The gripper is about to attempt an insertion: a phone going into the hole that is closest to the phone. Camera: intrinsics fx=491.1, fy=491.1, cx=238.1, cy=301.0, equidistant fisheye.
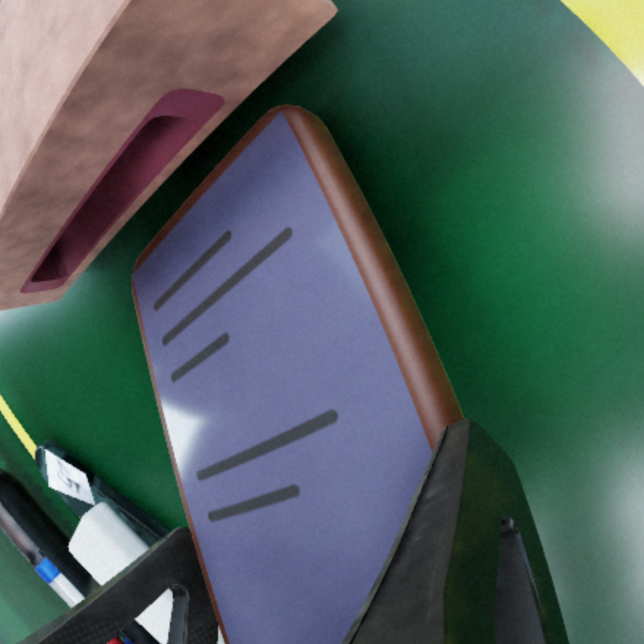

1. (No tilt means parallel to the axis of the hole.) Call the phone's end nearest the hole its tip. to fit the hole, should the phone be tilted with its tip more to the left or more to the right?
left

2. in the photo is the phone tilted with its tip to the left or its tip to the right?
right

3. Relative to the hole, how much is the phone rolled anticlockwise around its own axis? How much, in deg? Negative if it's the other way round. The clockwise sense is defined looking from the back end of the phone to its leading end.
-1

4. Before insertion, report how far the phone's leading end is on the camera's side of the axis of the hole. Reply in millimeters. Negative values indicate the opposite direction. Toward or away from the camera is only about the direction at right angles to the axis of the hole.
+1

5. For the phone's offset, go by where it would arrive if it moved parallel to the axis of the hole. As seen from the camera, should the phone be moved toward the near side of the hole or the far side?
far

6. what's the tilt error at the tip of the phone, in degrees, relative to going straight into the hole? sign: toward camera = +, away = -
-13°

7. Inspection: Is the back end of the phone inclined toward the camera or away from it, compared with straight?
The back end is inclined 13° toward the camera.

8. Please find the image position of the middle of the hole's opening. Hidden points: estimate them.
x=97, y=215

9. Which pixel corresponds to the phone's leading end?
x=204, y=192

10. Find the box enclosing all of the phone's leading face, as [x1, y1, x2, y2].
[135, 102, 294, 261]

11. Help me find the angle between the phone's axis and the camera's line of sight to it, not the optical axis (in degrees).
52°

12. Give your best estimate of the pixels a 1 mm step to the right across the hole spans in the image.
3.8

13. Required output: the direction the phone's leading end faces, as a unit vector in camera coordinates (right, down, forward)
[-0.28, -0.87, 0.41]

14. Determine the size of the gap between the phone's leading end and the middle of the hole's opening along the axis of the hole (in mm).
6 mm

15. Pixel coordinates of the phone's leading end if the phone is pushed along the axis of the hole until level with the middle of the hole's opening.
x=195, y=172

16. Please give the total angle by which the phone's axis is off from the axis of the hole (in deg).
15°
